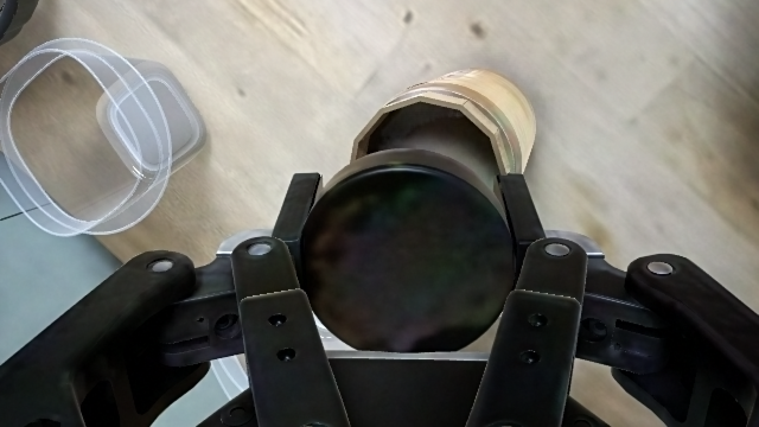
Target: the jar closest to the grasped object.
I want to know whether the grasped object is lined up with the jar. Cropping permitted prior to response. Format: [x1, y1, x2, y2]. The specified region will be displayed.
[250, 27, 650, 427]
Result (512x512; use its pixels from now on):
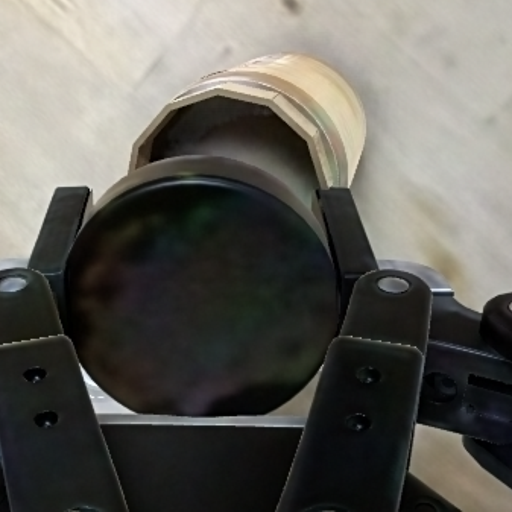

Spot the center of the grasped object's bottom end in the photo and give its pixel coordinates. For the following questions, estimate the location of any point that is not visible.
(201, 277)

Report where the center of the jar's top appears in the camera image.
(224, 191)

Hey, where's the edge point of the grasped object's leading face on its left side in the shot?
(73, 276)

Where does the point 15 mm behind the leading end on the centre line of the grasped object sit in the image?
(198, 313)

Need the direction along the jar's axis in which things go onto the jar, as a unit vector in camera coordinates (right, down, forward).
[0.25, -0.26, 0.93]

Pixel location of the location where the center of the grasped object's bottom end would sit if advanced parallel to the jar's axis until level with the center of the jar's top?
(222, 247)

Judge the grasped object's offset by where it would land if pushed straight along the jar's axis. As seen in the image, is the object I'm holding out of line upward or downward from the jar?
downward

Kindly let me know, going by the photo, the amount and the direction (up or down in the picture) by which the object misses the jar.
Down, 11.8 mm

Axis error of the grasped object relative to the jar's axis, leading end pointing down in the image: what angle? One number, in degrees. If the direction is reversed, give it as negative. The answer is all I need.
-6

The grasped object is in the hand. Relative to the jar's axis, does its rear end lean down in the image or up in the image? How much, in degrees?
Down, 6°

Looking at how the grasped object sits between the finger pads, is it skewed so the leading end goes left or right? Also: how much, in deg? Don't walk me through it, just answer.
Right, 2°

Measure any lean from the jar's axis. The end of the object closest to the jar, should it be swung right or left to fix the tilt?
It should be swung right.

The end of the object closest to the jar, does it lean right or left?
It leans left.

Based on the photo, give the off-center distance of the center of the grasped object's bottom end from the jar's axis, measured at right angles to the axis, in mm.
11.8 mm
